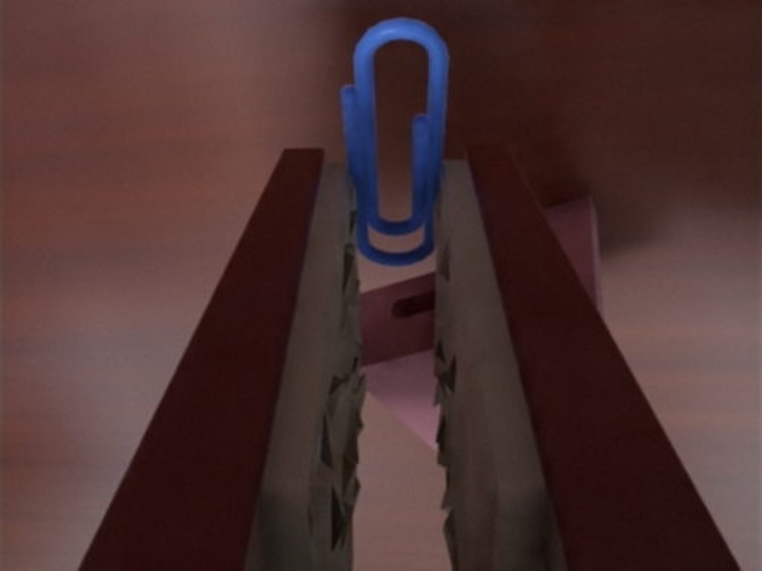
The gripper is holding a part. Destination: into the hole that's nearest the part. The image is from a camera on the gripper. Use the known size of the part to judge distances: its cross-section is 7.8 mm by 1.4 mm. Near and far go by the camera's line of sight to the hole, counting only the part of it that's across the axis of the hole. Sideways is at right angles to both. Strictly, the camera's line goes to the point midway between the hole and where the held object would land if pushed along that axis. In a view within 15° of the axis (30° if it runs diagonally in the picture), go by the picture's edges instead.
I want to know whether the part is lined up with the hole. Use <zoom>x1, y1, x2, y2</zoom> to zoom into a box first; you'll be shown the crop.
<zoom>150, 0, 600, 450</zoom>
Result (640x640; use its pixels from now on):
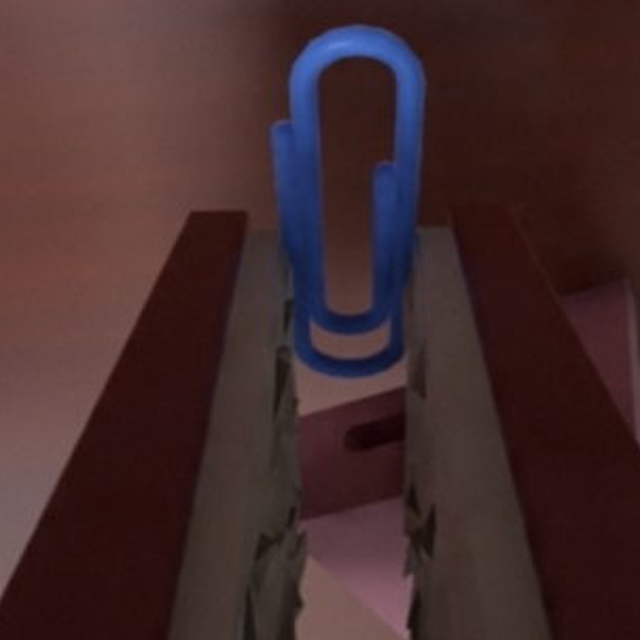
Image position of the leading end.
(350, 375)
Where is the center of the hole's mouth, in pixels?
(397, 427)
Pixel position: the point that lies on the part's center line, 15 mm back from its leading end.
(348, 222)
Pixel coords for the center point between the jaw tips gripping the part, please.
(350, 388)
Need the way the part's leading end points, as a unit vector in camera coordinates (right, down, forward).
[0.03, 0.56, 0.83]
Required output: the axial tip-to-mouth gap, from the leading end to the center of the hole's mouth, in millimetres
7.0
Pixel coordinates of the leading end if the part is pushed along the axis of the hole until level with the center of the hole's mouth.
(394, 426)
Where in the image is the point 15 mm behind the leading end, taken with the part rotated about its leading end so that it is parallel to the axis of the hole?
(233, 236)
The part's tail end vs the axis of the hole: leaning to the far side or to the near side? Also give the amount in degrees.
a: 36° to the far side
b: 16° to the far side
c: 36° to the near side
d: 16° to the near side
d
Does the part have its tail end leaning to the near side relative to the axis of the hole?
yes
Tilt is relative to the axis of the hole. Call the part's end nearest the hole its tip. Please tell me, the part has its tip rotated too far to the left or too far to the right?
Too far to the left.
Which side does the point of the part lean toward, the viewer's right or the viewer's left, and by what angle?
The viewer's left, 21°
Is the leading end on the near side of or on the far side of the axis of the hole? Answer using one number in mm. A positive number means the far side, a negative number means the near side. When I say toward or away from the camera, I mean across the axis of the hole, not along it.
0.2
